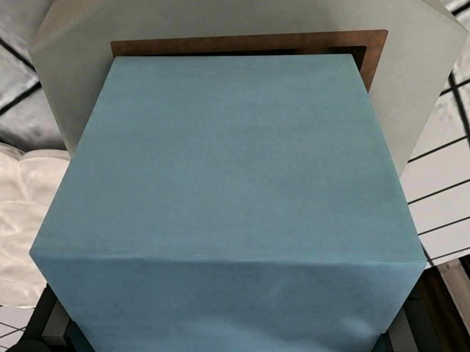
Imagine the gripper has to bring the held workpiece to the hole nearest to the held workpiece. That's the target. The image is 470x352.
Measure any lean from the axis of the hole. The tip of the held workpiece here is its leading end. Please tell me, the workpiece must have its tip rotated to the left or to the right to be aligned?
To the left.
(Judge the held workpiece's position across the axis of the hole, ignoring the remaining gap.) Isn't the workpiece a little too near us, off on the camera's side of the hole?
Yes
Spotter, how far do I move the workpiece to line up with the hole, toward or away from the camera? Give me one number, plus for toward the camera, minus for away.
-3.6 mm
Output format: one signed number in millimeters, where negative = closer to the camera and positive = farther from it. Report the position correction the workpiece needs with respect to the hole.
3.6
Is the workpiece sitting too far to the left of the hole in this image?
Yes
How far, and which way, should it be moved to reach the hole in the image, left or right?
4.9 mm right
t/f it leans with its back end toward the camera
true
